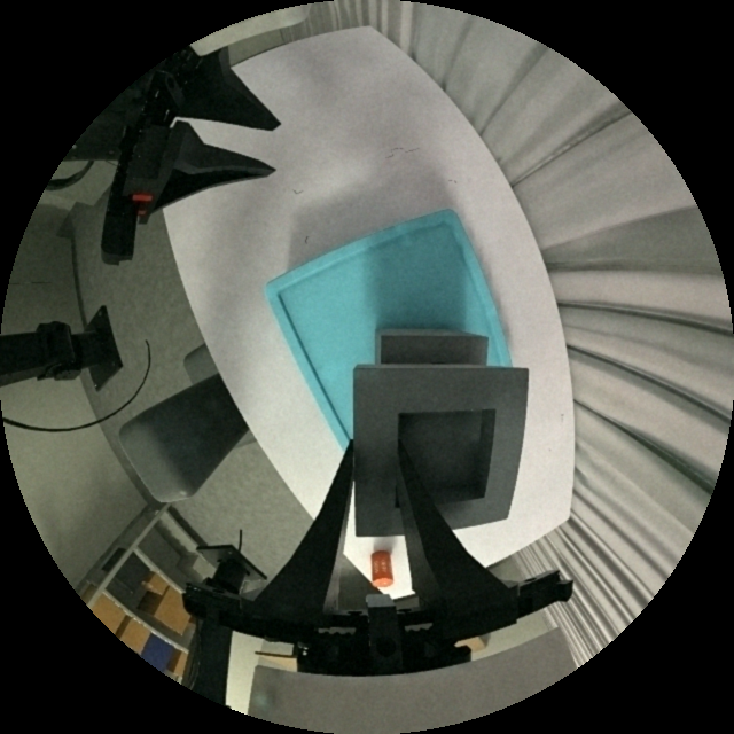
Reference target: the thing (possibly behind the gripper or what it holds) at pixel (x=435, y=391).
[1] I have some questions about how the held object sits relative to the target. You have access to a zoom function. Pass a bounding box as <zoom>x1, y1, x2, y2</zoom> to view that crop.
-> <zoom>290, 250, 560, 520</zoom>
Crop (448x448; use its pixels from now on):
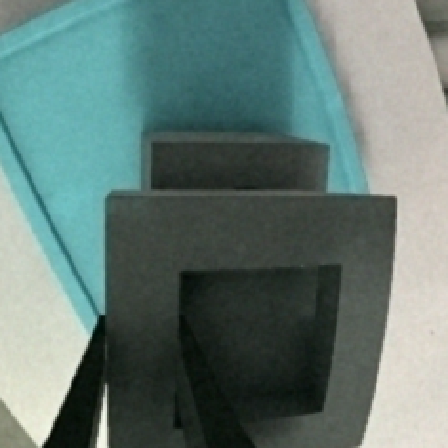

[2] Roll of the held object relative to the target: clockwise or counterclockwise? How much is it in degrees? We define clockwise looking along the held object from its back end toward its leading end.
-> 1° clockwise

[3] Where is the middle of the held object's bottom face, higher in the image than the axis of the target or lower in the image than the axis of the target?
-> Lower

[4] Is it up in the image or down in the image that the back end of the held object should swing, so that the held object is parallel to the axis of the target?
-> Down

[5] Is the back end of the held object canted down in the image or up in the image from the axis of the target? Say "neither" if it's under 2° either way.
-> Up
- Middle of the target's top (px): (241, 235)
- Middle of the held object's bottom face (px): (206, 285)
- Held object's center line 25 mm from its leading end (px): (218, 299)
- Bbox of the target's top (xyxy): [148, 141, 331, 321]
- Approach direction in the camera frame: [-0.03, -0.21, 0.98]
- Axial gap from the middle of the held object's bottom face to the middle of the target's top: 10.9 mm
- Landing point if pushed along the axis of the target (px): (202, 276)
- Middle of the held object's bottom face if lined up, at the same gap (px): (248, 242)
